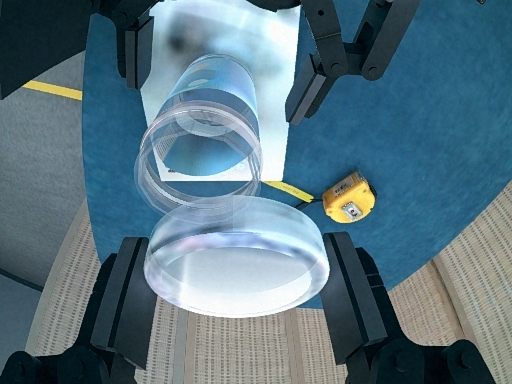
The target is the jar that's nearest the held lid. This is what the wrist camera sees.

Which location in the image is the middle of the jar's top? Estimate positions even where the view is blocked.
[196, 186]
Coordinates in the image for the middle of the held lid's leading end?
[236, 258]
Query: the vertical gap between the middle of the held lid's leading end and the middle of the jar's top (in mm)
31.3
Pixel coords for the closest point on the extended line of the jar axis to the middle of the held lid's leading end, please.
[184, 252]
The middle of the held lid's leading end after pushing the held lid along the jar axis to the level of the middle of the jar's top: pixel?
[237, 191]
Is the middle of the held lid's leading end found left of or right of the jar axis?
Right
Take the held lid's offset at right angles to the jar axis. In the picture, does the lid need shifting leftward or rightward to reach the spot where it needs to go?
It needs shifting leftward.
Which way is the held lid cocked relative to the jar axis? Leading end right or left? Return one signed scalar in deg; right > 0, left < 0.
0
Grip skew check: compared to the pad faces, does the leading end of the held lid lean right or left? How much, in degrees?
0°
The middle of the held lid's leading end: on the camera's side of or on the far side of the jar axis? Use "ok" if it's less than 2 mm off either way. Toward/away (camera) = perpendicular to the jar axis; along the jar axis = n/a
ok
